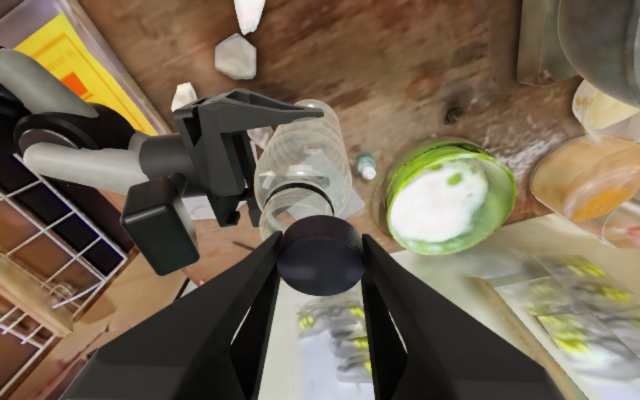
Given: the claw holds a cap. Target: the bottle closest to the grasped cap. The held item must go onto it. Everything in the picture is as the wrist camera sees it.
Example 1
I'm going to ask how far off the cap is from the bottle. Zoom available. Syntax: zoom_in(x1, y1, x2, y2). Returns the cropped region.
zoom_in(220, 120, 420, 320)
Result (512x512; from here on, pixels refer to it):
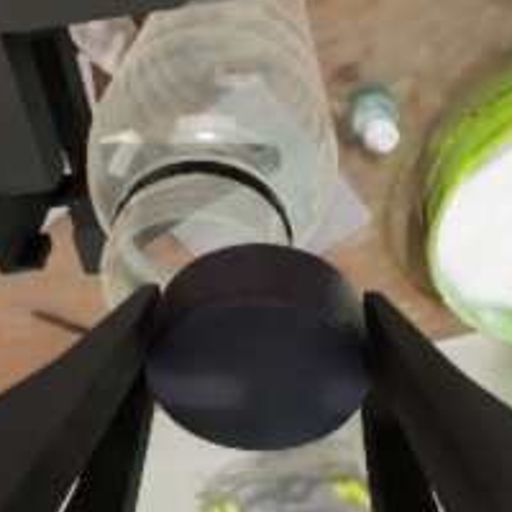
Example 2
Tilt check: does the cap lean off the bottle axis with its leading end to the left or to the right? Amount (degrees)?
0.5° right
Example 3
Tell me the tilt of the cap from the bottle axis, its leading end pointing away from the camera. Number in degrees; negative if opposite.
-0.4
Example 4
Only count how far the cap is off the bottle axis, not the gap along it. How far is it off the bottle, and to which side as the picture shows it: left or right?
12.7 mm to the right
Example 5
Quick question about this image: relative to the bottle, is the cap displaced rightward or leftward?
It's displaced rightward.
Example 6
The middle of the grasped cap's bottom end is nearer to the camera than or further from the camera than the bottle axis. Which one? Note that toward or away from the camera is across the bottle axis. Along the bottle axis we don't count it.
further
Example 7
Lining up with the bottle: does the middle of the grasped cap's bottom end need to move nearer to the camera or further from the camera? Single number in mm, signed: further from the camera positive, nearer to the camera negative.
-2.2
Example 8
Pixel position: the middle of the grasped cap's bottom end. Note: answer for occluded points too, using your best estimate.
x=260, y=325
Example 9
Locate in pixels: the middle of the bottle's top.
x=195, y=290
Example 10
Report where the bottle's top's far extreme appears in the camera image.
x=193, y=357
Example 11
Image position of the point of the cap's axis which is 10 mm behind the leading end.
x=259, y=367
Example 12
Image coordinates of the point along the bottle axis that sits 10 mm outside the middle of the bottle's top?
x=190, y=327
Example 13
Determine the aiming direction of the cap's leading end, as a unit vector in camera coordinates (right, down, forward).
[0.02, -0.54, 0.84]
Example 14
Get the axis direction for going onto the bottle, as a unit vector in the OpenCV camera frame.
[0.01, -0.54, 0.84]
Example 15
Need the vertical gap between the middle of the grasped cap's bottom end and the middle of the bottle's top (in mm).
6.2
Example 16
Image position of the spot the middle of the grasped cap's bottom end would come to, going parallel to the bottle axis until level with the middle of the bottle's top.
x=260, y=303
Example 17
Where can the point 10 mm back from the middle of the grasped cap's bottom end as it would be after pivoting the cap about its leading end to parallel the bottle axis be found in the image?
x=259, y=366
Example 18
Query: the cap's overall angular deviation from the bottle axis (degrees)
0.6
